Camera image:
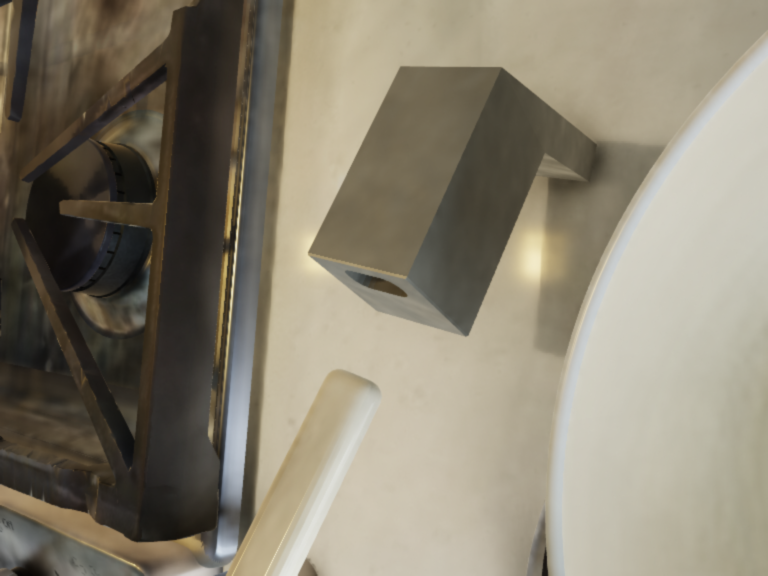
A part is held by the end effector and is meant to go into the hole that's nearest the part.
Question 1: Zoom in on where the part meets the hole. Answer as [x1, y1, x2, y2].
[150, 136, 590, 576]
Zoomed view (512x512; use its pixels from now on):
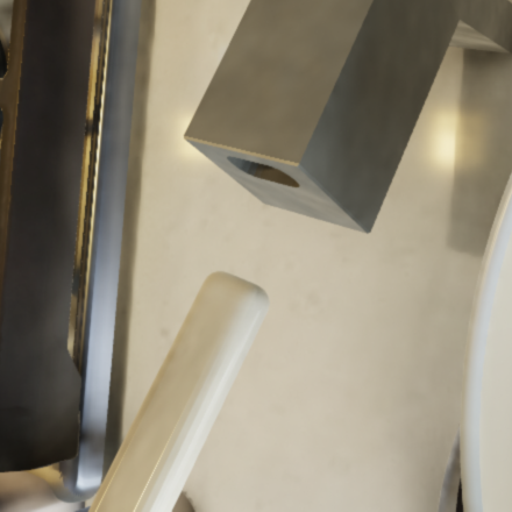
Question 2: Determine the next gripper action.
Move the part 5.5 mm to the left and 4.8 mm toward the viewer. Then slide it straight in.
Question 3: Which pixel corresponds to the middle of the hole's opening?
(262,171)
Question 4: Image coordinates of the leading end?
(243,279)
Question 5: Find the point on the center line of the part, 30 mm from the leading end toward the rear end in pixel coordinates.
(177,419)
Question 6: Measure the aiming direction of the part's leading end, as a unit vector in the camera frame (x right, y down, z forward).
[0.42, -0.88, 0.20]
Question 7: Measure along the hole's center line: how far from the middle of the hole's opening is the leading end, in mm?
20.9 mm
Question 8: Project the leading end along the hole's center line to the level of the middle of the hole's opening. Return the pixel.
(285,187)
